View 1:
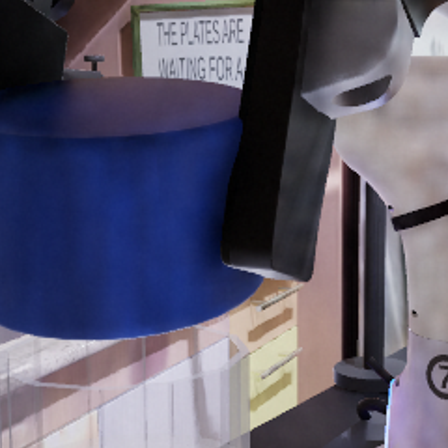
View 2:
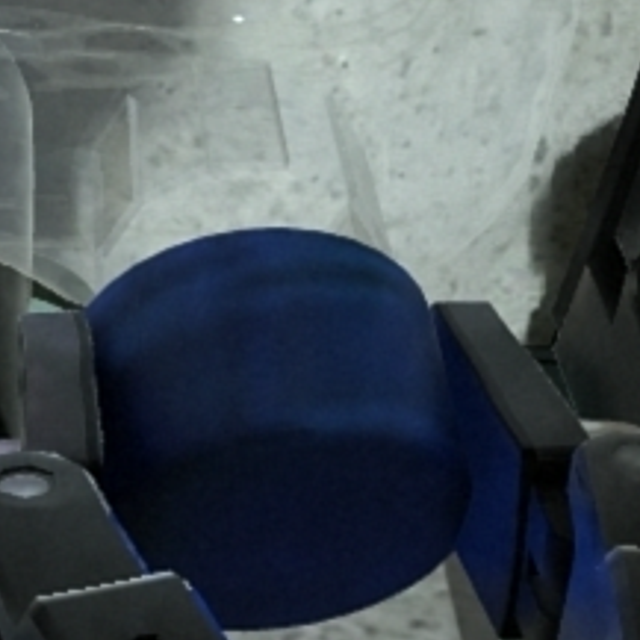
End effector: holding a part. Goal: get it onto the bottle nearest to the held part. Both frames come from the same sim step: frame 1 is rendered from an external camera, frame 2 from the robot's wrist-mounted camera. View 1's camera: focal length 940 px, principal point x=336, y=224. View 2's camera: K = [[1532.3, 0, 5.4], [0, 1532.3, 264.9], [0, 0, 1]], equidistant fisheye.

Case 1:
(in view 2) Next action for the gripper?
Tilt the part's rear end 11° towards the camera, pivoting on its leading end. Then slide it straight on.
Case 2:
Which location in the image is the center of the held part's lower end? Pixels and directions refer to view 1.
x=121, y=280
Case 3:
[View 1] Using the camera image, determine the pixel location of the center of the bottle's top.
x=124, y=351
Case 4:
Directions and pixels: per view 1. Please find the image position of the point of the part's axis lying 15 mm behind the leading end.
x=114, y=181
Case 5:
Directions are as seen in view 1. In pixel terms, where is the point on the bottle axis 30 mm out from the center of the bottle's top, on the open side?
x=119, y=147
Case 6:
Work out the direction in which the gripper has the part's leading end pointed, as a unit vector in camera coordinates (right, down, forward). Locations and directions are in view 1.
[-0.01, 0.94, 0.33]
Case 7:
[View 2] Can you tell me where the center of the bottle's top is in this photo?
x=242, y=284
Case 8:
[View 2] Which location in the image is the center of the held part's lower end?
x=249, y=345
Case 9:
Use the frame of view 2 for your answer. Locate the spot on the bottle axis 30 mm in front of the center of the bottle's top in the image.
x=266, y=465
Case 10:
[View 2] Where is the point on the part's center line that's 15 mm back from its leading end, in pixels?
x=265, y=454
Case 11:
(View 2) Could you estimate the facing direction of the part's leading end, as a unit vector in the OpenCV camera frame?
[-0.02, -0.76, 0.65]
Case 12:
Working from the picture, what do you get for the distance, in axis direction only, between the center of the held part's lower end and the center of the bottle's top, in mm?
10.7
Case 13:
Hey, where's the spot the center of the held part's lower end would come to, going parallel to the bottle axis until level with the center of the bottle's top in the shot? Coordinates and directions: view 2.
x=241, y=285
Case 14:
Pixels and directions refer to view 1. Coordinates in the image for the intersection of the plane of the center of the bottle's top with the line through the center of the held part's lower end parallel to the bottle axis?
x=123, y=351
